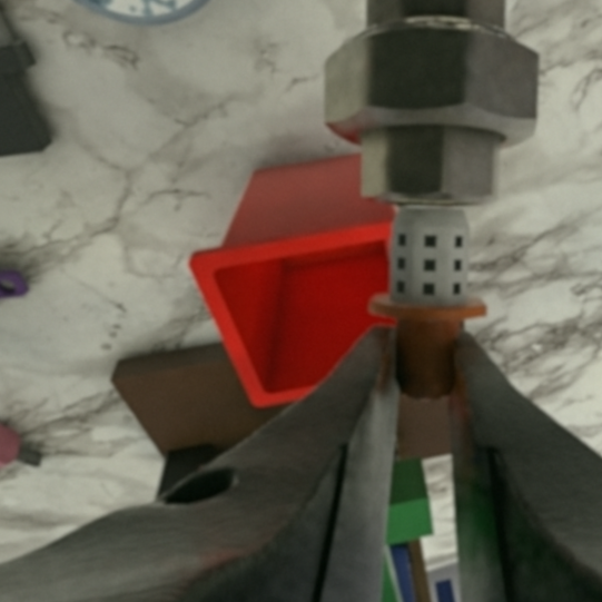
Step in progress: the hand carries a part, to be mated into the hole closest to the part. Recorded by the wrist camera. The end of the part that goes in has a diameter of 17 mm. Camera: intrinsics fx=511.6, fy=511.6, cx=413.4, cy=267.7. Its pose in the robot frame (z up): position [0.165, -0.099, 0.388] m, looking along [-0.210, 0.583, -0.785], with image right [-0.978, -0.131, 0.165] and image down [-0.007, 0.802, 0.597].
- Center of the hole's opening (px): [430, 202]
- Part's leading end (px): [431, 208]
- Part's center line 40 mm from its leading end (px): [425, 383]
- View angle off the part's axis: 88°
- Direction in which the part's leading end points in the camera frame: [0.03, -1.00, -0.09]

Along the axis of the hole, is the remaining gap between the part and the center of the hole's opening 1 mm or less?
Yes
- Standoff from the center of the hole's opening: 0.6 mm
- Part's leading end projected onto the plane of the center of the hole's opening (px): [431, 205]

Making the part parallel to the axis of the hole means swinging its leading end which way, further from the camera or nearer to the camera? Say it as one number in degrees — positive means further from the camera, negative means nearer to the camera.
1

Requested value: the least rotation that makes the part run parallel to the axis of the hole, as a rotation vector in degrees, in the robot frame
[1, 0, 0]

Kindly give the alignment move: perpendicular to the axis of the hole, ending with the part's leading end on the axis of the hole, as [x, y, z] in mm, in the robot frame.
[2.8, -5.9, 9.1]

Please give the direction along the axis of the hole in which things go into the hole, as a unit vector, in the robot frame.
[0.00, -0.84, -0.54]

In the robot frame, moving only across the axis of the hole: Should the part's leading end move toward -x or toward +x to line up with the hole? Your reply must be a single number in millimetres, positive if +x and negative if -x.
2.8

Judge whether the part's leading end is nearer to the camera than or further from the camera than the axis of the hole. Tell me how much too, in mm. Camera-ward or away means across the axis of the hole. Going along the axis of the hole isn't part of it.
Unclear from this view: somewhere between 8.0 mm further and 24.0 mm further. I'd look again from closer, or from another side.

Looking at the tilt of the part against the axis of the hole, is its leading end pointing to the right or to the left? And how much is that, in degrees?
Right, 1°

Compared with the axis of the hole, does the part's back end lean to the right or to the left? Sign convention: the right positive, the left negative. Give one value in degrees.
-1
